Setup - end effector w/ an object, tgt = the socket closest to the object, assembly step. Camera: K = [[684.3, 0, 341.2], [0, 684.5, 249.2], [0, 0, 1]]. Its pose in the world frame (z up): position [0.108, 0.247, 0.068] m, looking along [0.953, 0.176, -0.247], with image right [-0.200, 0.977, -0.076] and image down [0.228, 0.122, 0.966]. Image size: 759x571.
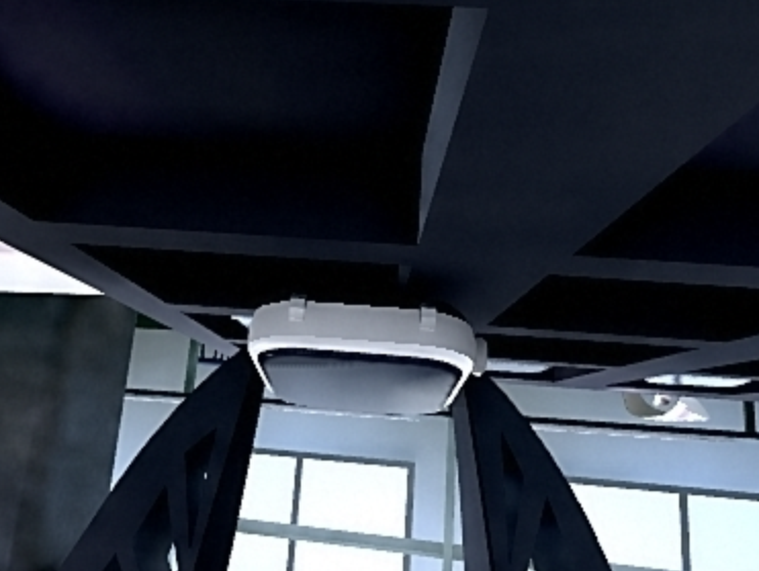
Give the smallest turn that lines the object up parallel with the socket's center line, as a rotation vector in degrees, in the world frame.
[-2, 9, 0]
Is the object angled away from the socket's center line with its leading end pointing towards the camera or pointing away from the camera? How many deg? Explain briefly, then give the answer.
If it were straight, the object would be seen about 82° from end-on
It's seen about 72° from end-on
Its rear end leans 82 - 72 = 10° towards the camera, so its leading end points away from the camera
Answer: away, 10 degrees
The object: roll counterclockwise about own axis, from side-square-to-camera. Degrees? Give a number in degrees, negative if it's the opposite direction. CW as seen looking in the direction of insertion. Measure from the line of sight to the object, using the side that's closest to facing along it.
1
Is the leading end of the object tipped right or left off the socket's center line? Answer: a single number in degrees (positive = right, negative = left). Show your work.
Leading end at (362, 325)
10 mm back along its center line: (358, 379)
If it were straight, that would be at (359, 380)
The difference has a component of 1.0 px left
At about 5.53 px/mm, that's 1.0 / 5.53 = 0.2 mm
Its rear end leans asin(0.2 / 10) = 1° that way, so its leading end points right
Answer: 1
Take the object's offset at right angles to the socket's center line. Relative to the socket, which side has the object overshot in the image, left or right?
Right
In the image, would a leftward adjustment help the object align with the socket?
Yes
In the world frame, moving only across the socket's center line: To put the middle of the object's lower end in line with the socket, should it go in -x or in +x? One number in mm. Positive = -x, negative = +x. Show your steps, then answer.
Move right ≈ -19.2 mm, along [-0.15, 0.99, 0.00]
Move away from the camera ≈ 3.8 mm, along [0.99, 0.15, 0.00]
x: -19.2 × -0.15 + 3.8 × 0.99 = 6.6 mm
Answer: -6.6
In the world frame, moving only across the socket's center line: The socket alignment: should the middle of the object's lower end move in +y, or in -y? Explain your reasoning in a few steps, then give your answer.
Move right ≈ -19.2 mm, along [-0.15, 0.99, 0.00]
Move away from the camera ≈ 3.8 mm, along [0.99, 0.15, 0.00]
y: -19.2 × 0.99 + 3.8 × 0.15 = -18.4 mm
Answer: -y
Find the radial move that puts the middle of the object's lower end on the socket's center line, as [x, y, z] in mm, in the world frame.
[6.5, -18.4, 0.0]
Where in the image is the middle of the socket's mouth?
(263, 288)
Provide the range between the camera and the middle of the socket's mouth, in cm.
13.2 cm
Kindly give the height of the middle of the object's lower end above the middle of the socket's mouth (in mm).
6.1 mm
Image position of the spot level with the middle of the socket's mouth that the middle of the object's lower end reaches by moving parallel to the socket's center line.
(365, 293)
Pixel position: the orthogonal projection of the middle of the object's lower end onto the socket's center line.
(260, 320)
